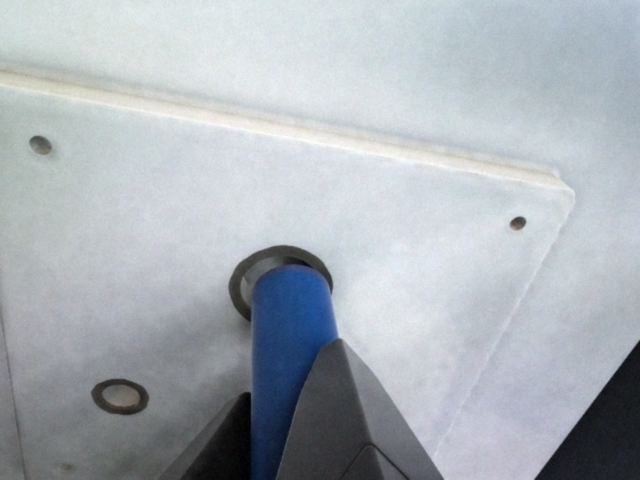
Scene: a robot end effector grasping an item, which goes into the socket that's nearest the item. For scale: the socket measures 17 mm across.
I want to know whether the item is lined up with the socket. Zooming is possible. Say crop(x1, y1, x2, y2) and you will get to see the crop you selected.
crop(180, 180, 420, 420)
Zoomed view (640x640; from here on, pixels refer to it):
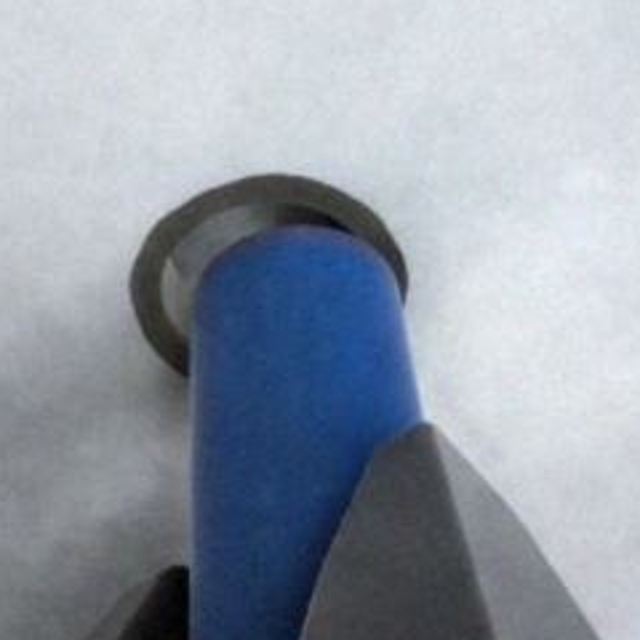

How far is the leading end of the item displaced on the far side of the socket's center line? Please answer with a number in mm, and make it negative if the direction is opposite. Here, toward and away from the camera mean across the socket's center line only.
-0.8

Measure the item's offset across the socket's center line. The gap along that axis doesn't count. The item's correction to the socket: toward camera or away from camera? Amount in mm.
Away from camera, 0.8 mm.

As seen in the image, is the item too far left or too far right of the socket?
Too far right

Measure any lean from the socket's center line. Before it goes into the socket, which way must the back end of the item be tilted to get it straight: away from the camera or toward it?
The back end must be tilted 2.8° toward the camera.

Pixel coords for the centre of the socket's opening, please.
(269, 291)

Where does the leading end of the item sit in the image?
(295, 303)

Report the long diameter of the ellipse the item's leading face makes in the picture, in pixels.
207 px

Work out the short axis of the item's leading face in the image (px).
156 px

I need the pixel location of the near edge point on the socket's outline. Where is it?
(264, 201)

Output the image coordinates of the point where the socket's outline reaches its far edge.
(275, 374)

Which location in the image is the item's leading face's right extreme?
(398, 295)

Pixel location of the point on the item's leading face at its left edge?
(191, 311)

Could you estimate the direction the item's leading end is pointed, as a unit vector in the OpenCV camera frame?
[-0.11, -0.57, 0.81]

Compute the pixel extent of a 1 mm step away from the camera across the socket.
10.0

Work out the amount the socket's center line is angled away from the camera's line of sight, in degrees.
37.9°

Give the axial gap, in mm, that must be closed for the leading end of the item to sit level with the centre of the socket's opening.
2.6 mm

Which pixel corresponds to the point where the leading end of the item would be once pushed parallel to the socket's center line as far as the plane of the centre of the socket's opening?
(294, 282)

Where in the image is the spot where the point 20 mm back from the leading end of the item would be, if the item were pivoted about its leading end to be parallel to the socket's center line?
(309, 497)

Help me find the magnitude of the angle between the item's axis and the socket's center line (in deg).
3.0°
